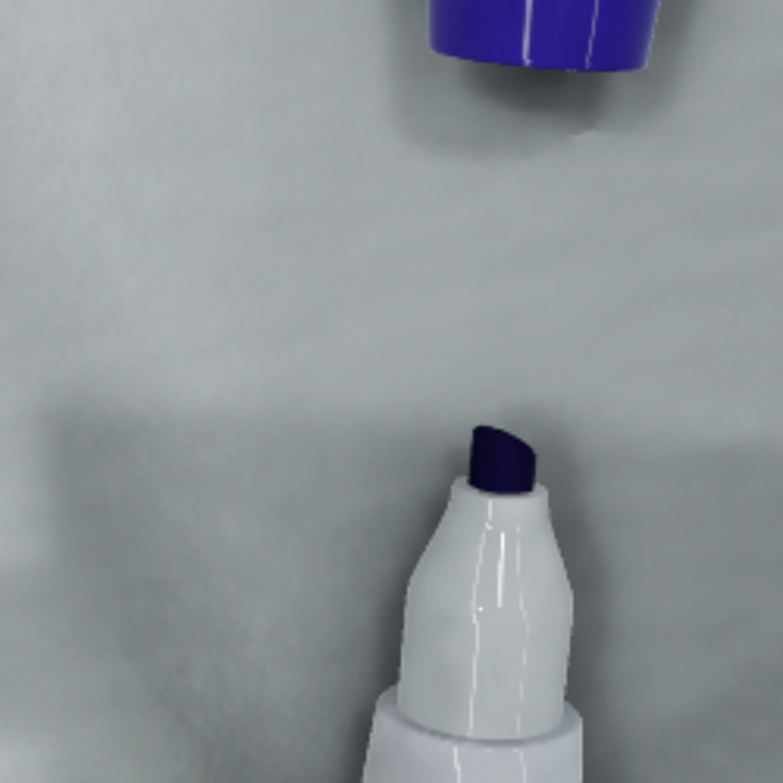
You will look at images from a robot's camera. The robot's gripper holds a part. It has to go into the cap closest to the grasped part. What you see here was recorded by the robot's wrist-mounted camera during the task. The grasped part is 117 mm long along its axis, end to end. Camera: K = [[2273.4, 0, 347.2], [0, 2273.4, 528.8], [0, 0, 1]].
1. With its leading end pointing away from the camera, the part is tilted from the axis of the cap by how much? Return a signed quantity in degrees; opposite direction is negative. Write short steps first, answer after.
Leading end at [498, 423]
20 mm back along its center line: [473, 690]
If it were straight, that would be at [472, 688]
The difference has a component of 1.9 px toward the camera
At about 4.89 px/mm, that's 1.9 / 4.89 = 0.4 mm
Its back end leans asin(0.4 / 20) = 1° that way, so its leading end points away from the camera
Answer: 1
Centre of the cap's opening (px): [536, 58]
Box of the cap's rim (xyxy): [442, 47, 629, 70]
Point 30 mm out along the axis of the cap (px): [493, 491]
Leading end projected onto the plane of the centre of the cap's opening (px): [535, 55]
